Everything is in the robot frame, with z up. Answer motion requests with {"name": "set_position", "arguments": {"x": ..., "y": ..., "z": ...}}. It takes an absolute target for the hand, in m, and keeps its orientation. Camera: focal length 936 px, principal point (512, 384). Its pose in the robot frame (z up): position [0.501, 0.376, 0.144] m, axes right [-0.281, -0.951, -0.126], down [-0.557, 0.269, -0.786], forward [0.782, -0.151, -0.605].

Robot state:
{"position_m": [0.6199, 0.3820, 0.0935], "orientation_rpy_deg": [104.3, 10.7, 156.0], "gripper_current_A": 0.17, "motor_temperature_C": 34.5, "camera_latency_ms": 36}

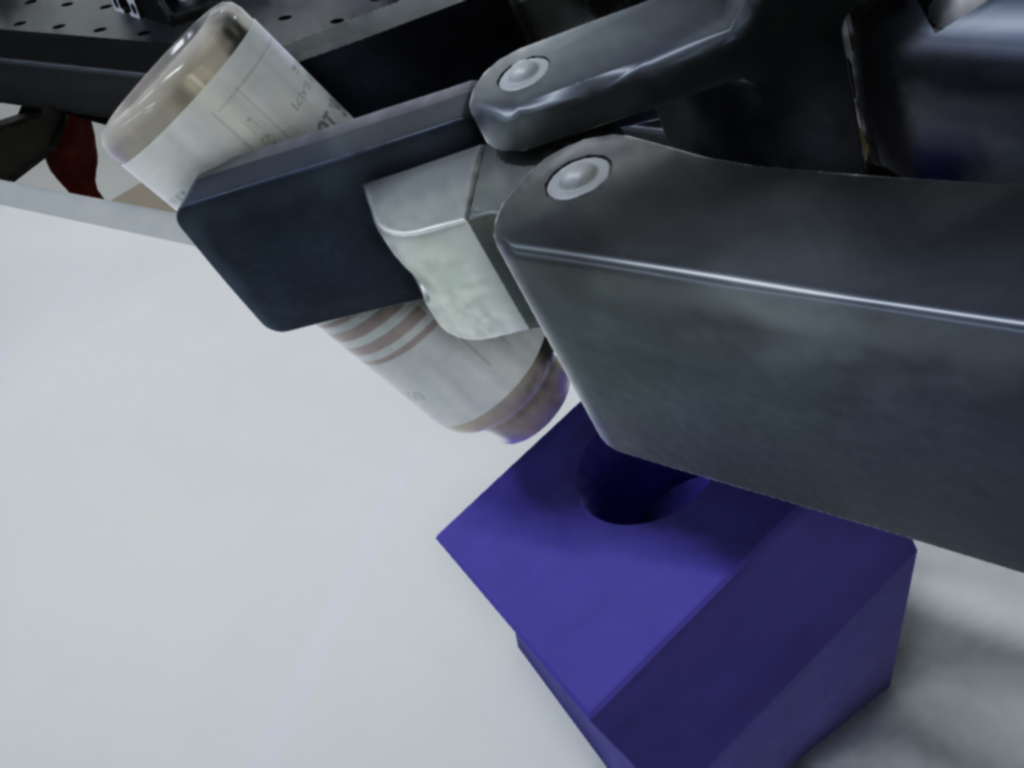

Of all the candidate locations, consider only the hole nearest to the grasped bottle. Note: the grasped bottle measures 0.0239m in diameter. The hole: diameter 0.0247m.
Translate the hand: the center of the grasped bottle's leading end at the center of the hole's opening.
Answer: {"name": "set_position", "arguments": {"x": 0.6058, "y": 0.3681, "z": 0.0883}}
